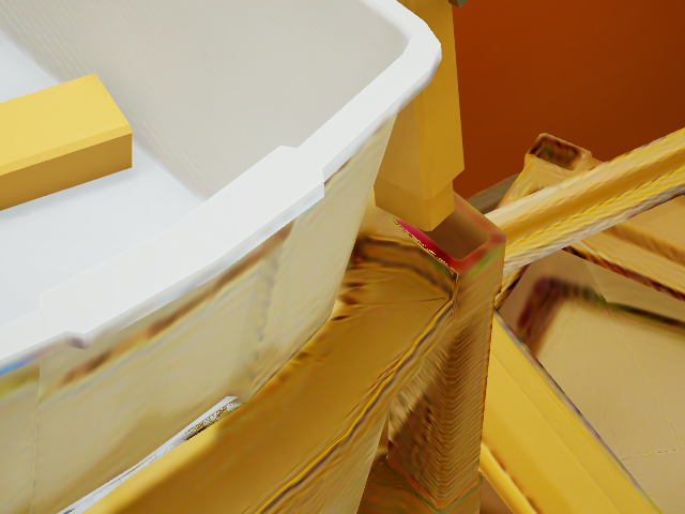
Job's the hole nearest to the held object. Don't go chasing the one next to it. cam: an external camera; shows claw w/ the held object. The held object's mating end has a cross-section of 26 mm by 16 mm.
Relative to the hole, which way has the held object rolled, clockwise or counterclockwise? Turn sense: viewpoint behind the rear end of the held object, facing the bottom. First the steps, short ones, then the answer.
Across its bottom, its midline runs from (386, 191) to (443, 220)
Matched to the hole, that would run from (389, 188) to (439, 223)
So it's rolled about 8° counterclockwise
Answer: Counterclockwise

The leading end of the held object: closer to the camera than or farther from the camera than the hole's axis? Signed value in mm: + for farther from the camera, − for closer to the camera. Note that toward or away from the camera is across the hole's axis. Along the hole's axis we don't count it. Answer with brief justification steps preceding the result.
Bottom at (414, 205), hole at (449, 227)
Gap along the axis ≈ 4.9 mm
Pushed straight in, it lands at (414, 214)
Its miss has a component of 10.8 px farther from the camera
Scale that way ≈ 2.15 px/mm
Offset = 10.8 / 2.15 = 5.0 mm
Answer: 5.0

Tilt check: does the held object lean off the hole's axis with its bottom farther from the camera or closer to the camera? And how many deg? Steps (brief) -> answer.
Bottom at (414, 205)
30 mm back along its center line: (408, 142)
If it were straight, that would be at (417, 147)
The difference has a component of 5.6 px farther from the camera
At about 2.16 px/mm, that's 5.6 / 2.16 = 2.6 mm
Its rear end leans asin(2.6 / 30) = 5° that way, so its bottom points closer to the camera
Answer: 5 degrees closer

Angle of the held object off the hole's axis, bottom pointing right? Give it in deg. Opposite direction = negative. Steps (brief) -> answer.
Bottom at (414, 205)
30 mm back along its center line: (408, 142)
If it were straight, that would be at (417, 147)
The difference has a component of 9.4 px left
At about 2.92 px/mm, that's 9.4 / 2.92 = 3.2 mm
Its rear end leans asin(3.2 / 30) = 6° that way, so its bottom points right
Answer: 6

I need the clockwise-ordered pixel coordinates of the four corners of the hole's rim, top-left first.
(404, 217), (440, 193), (493, 237), (458, 262)

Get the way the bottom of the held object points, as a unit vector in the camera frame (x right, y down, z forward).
[0.09, 0.71, 0.70]

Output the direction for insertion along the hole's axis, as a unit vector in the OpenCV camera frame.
[-0.01, 0.64, 0.77]

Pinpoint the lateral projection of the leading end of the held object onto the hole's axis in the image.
(449, 218)
